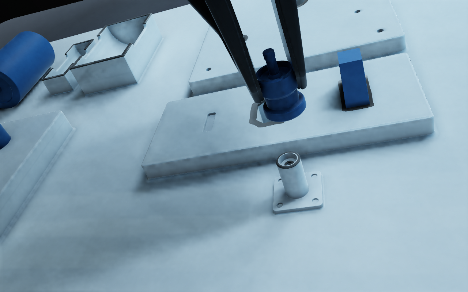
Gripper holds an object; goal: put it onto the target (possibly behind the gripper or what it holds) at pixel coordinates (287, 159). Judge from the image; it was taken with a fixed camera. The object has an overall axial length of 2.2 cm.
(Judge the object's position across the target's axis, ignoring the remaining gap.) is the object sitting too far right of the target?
yes
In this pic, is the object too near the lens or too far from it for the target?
Too far
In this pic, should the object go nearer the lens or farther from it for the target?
Nearer
